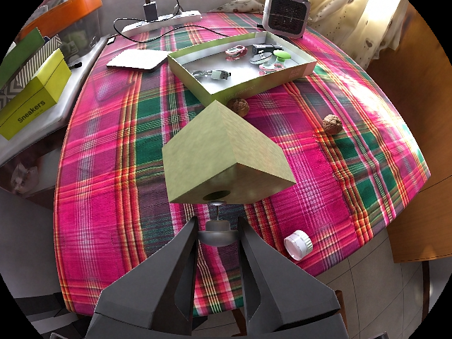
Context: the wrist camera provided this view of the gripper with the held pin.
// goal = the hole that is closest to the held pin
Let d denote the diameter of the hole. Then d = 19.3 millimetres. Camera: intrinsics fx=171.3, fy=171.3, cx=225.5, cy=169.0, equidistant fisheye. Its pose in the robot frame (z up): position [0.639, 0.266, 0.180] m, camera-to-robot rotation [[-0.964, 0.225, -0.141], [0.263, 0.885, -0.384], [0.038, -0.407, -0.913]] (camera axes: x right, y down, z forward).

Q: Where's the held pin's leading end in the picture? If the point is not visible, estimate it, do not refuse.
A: (217, 200)

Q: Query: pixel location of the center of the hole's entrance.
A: (216, 195)

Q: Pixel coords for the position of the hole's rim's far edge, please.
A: (217, 199)

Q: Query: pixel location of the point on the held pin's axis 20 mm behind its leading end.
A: (217, 230)

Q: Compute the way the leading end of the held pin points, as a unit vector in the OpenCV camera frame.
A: [-0.03, -0.95, 0.31]

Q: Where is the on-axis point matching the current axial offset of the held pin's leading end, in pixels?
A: (217, 200)

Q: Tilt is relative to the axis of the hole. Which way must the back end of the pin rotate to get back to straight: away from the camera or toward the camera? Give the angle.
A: Toward the camera, 5°

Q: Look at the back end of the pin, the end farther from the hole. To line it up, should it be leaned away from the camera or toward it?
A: Toward it

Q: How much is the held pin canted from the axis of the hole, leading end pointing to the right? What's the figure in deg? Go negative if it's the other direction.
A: 13

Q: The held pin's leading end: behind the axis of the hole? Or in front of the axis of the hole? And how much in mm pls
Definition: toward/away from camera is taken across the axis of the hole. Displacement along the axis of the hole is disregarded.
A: Hard to tell from this view: probably between 9.0 mm in front and 3.0 mm behind. I'd look again from closer, or from another side.

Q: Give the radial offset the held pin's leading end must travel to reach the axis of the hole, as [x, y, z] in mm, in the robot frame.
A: [-0.5, 0.0, -0.6]

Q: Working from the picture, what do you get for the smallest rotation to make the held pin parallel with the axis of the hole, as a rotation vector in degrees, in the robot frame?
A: [6, 0, 13]
